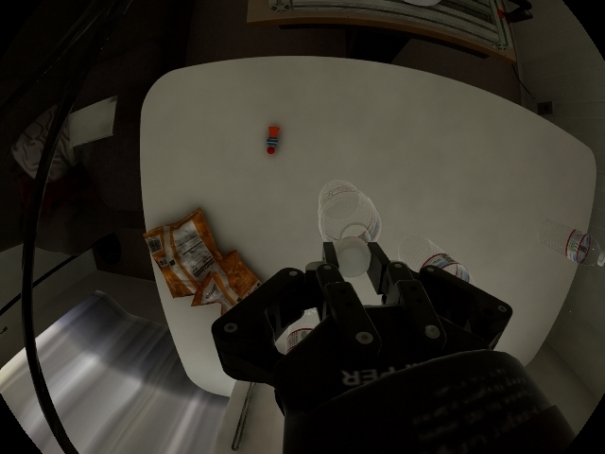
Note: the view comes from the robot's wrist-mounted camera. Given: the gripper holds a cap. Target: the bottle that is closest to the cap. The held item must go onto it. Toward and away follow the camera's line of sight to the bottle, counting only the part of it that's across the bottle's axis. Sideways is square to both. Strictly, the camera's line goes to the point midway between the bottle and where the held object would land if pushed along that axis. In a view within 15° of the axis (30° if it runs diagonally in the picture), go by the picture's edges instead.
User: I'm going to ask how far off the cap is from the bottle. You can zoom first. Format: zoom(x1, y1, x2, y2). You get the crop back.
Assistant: zoom(300, 190, 400, 290)
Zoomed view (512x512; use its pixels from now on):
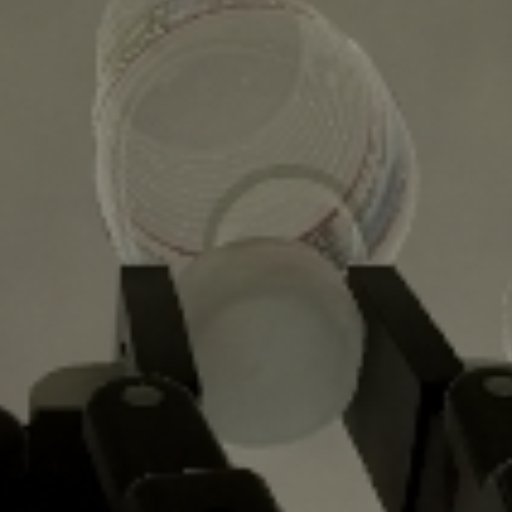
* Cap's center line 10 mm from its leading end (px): [268, 361]
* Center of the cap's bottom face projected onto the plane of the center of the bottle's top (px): [238, 282]
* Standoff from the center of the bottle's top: 18.5 mm
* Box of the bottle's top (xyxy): [226, 199, 368, 335]
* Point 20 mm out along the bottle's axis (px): [322, 318]
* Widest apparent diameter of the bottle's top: 144 px
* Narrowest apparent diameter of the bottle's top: 131 px
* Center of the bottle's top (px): [297, 269]
